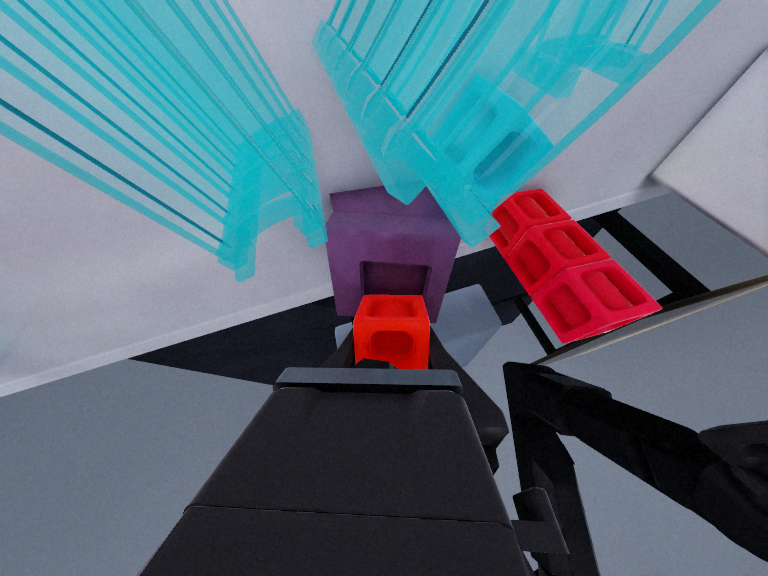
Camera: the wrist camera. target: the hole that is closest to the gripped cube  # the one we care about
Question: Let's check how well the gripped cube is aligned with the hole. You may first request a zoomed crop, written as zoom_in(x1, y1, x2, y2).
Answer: zoom_in(320, 220, 490, 390)
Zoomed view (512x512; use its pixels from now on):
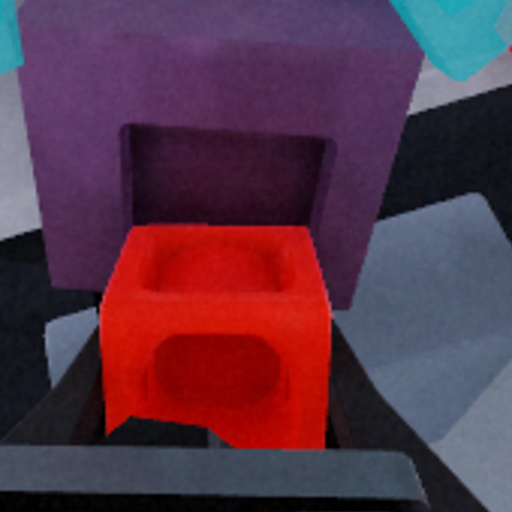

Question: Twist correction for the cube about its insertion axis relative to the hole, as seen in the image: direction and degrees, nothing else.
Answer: clockwise 4°

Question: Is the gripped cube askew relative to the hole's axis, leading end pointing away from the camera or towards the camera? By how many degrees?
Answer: away, 23°

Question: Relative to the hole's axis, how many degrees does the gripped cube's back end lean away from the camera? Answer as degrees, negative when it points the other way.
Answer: -23

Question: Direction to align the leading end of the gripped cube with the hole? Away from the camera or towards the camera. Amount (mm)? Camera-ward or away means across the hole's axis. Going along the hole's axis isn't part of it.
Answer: towards, 23.0 mm

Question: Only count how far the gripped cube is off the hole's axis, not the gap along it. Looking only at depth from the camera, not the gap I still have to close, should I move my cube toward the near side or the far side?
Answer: Toward the near side.
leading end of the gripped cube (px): [219, 303]
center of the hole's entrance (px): [221, 212]
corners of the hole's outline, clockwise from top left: [118, 122], [339, 138], [307, 286], [125, 271]
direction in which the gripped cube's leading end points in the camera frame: [0.06, -0.33, 0.94]
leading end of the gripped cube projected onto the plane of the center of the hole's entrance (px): [221, 275]
